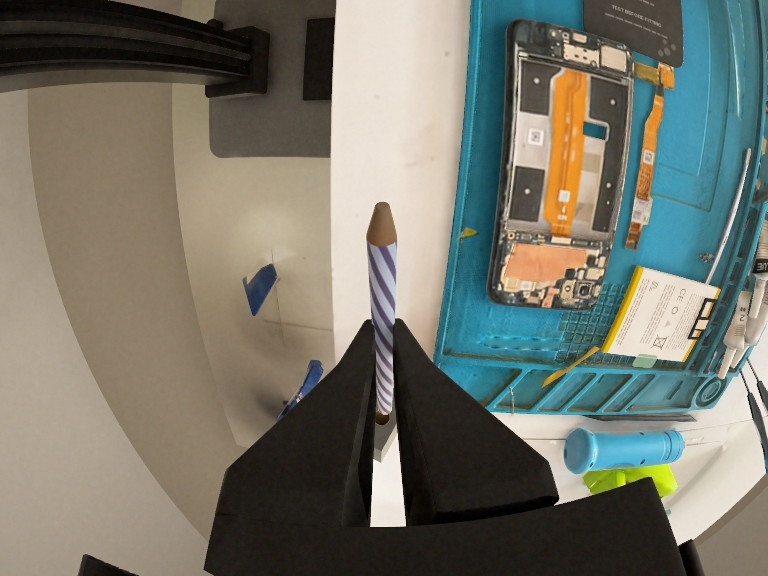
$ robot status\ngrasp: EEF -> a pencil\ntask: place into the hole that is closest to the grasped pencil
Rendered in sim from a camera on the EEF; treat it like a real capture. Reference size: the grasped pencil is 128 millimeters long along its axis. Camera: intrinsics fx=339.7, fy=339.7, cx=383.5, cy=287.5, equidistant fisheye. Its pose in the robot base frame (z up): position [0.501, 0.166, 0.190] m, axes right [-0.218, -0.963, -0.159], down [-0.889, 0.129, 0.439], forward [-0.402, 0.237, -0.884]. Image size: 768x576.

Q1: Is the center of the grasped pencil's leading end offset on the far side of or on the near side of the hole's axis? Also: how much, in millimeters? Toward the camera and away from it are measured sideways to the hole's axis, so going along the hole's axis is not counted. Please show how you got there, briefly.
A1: Leading end at (384, 408), hole at (381, 417)
Gap along the axis ≈ 29.9 mm
Pushed straight in, it lands at (384, 423)
Its miss has a component of 5.7 px to the near side
Scale that way ≈ 1.54 px/mm
Offset = 5.7 / 1.54 = 3.7 mm
Answer: near side, 3.7 mm
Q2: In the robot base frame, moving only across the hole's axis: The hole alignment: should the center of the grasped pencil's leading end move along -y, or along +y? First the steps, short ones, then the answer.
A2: Move right ≈ -1.8 mm, along [-0.24, -0.96, -0.14]
Move to the far side ≈ 3.7 mm, along [0.44, 0.02, -0.90]
y: -1.8 × -0.96 + 3.7 × 0.02 = 1.8 mm
Answer: +y
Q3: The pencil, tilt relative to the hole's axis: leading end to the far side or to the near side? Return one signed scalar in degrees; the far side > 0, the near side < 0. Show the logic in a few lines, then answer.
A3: If it were straight, the pencil would be seen about 18° from end-on
It's seen about 19° from end-on
Its tail end leans 19 - 18 = 1° to the far side, so its leading end points to the near side
Answer: -1
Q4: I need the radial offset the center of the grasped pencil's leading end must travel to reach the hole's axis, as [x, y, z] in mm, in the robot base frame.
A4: [2.0, 1.8, -3.1]
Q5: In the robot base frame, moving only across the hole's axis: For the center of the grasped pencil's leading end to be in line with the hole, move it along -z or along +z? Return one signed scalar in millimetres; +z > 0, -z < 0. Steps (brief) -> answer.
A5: Move right ≈ -1.8 mm, along [-0.24, -0.96, -0.14]
Move to the far side ≈ 3.7 mm, along [0.44, 0.02, -0.90]
z: -1.8 × -0.14 + 3.7 × -0.9 = -3.1 mm
Answer: -3.1
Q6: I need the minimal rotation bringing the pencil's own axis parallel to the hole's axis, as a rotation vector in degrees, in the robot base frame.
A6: [0, -1, -1]
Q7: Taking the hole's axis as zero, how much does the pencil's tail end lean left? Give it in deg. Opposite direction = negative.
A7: 1
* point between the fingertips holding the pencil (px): (383, 332)
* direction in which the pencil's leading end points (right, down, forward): [0.01, 0.64, 0.77]
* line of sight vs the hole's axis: 17°
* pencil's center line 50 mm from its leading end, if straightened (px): (386, 369)
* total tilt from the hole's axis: 2°
